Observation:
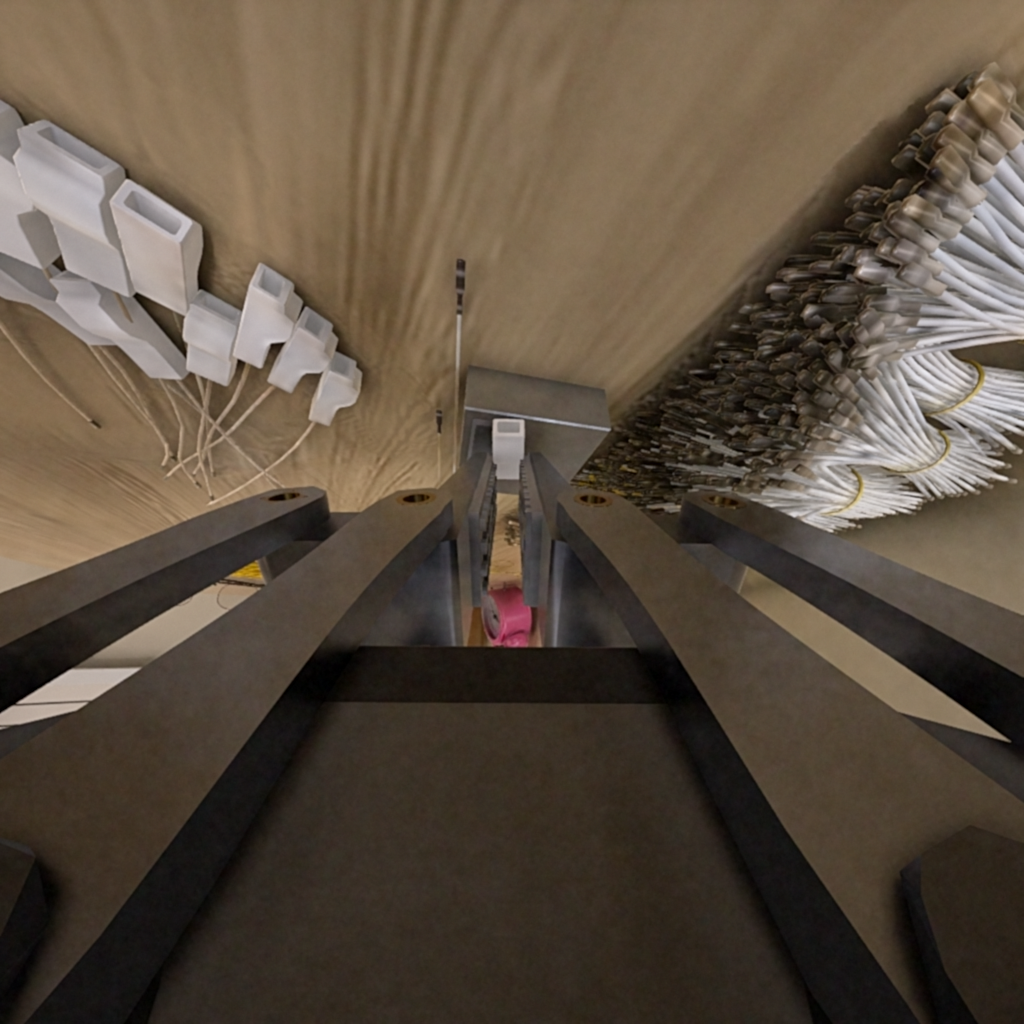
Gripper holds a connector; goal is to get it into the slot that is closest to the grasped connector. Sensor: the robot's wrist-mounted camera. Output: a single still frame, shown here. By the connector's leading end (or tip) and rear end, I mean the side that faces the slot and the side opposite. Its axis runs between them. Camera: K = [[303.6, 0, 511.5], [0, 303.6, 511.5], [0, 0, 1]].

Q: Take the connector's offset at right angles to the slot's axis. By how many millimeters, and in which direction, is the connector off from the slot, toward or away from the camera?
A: 11 mm toward the camera

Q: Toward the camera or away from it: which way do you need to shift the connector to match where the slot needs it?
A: Away

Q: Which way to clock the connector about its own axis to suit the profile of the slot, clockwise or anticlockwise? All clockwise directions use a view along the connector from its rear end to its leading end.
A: clockwise

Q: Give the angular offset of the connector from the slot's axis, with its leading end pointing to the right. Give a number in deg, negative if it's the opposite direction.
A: 0.2
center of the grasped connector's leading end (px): (508, 444)
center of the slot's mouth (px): (489, 452)
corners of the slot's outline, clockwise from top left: (476, 424), (516, 430), (500, 474), (468, 470)
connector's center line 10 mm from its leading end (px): (508, 468)
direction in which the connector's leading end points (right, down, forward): [0.01, -0.91, 0.41]
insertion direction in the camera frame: [0.00, -0.92, 0.40]
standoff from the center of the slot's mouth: 3 mm
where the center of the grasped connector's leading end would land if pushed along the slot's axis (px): (508, 436)
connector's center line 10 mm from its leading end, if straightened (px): (508, 468)
